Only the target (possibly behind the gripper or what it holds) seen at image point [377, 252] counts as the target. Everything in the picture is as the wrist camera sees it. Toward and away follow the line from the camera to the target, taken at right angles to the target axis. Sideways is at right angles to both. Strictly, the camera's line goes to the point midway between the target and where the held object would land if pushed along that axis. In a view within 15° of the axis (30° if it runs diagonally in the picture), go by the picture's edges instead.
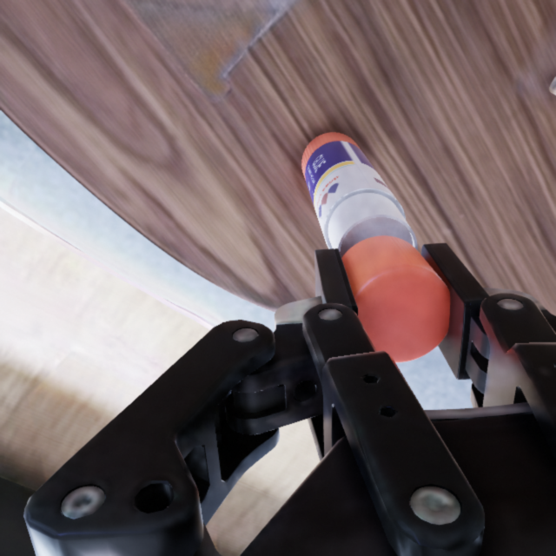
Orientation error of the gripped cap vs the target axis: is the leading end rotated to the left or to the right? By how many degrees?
left, 2°

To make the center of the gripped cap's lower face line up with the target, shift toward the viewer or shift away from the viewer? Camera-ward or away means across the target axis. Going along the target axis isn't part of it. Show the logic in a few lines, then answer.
Leading end at [380, 280], target at [377, 252]
Gap along the axis ≈ 6.2 mm
Pushed straight on, it lands at [375, 270]
Its miss has a component of 15.6 px away from the viewer
Scale that way ≈ 3.0 px/mm
Offset = 15.6 / 3.0 = 5.2 mm
Final answer: toward

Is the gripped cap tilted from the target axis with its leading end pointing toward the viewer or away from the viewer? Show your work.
If it were straight, the gripped cap would be seen about 30° from end-on
It's seen about 24° from end-on
Its back end leans 30 - 24 = 6° toward the viewer, so its leading end points away from the viewer
Final answer: away
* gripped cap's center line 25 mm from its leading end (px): [401, 316]
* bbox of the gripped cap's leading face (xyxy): [333, 235, 426, 322]
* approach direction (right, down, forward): [-0.06, -0.45, 0.89]
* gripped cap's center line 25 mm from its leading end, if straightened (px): [401, 325]
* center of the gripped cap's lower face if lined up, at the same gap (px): [381, 261]
